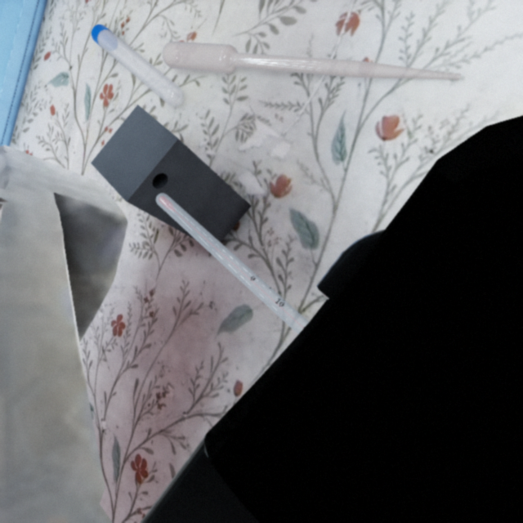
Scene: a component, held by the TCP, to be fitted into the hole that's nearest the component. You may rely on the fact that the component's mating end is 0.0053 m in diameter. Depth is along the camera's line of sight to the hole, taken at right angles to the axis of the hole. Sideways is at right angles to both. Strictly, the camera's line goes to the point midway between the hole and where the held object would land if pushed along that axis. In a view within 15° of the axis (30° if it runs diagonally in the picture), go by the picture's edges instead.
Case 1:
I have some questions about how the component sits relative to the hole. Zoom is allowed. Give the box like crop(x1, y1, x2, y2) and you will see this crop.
crop(130, 140, 230, 240)
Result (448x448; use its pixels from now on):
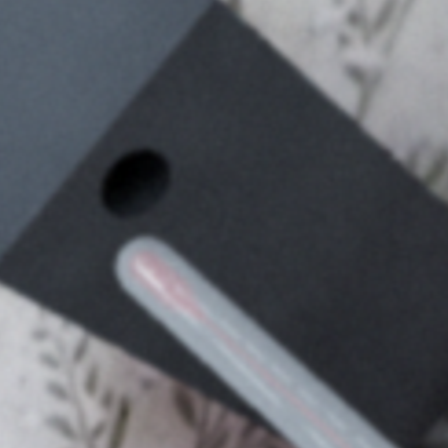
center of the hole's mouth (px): x=136, y=184
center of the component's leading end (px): x=129, y=252
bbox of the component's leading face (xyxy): [106, 229, 152, 275]
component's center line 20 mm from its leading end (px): x=272, y=381
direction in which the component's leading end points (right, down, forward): [-0.70, -0.60, 0.39]
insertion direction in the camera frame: [-0.65, -0.61, 0.45]
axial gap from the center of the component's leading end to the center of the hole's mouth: 3 mm
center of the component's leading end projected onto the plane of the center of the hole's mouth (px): x=108, y=231
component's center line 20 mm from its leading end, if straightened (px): x=259, y=380
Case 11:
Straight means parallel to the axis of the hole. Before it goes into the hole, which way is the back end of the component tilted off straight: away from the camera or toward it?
The back end is tilted 4° away from the camera.
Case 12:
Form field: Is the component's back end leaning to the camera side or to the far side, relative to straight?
The back end leans 4° to the far side.
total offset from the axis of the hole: 5 mm
